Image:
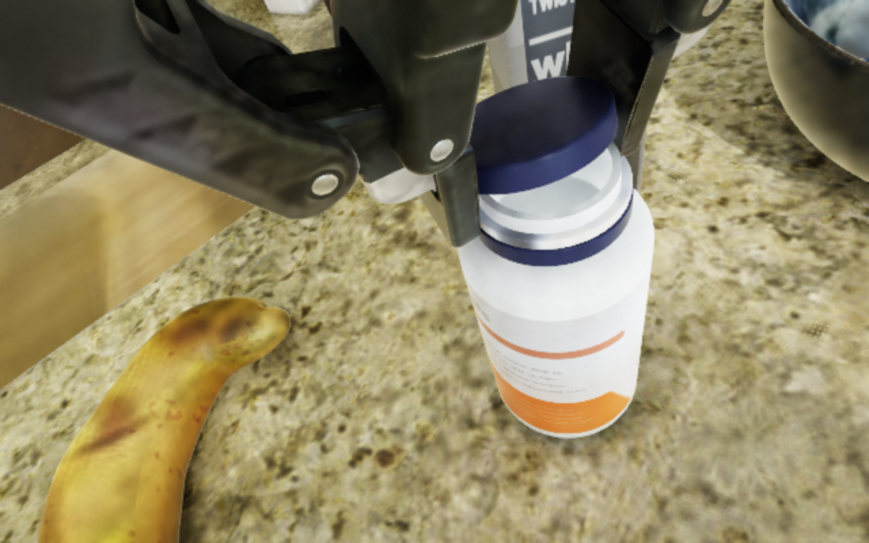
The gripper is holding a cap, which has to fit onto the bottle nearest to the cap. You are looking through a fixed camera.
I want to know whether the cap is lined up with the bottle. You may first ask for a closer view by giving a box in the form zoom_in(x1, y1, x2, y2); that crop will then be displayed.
zoom_in(370, 0, 700, 330)
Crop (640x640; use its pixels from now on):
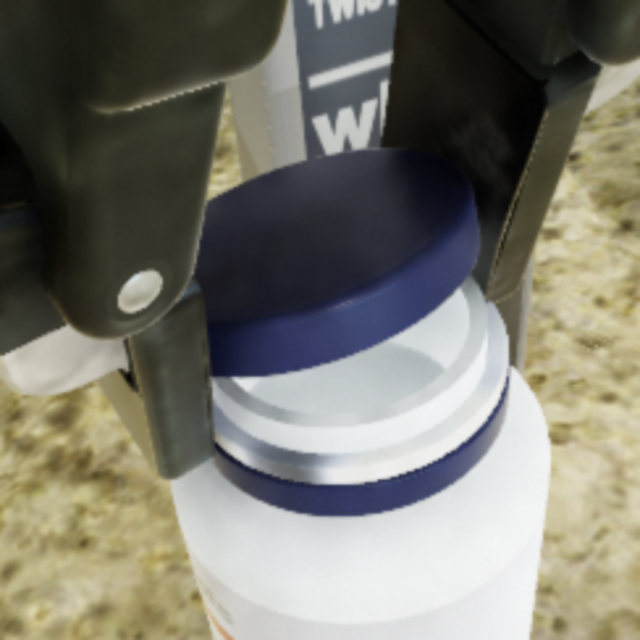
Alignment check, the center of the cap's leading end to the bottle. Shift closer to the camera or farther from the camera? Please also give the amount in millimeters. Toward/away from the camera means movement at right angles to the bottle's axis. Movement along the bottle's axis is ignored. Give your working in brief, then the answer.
Lower end at x=306, y=279, bottle at x=340, y=324
Gap along the axis ≈ 6.1 mm
Pushed straight on, it lands at x=311, y=320
Its miss has a component of 8.7 px farther from the camera
Scale that way ≈ 5.64 px/mm
Offset = 8.7 / 5.64 = 1.5 mm
=> 1.5 mm closer
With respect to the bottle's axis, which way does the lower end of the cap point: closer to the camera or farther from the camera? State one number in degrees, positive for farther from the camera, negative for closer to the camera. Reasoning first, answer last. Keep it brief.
If it were straight, the cap would be seen about 51° from end-on
It's seen about 63° from end-on
Its rear end leans 63 - 51 = 12° farther from the camera, so its lower end points closer to the camera
=> -12
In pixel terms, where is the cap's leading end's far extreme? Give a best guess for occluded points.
x=305, y=208
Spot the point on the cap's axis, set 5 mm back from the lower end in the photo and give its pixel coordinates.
x=295, y=240
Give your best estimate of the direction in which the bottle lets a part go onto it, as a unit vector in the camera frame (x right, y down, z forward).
[0.22, 0.61, 0.76]
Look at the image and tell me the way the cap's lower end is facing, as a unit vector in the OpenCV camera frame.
[0.35, 0.73, 0.58]
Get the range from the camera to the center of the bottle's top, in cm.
12.9 cm
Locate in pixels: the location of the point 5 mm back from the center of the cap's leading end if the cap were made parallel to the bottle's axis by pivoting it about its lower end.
x=302, y=244
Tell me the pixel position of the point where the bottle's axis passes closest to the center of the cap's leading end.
x=336, y=284
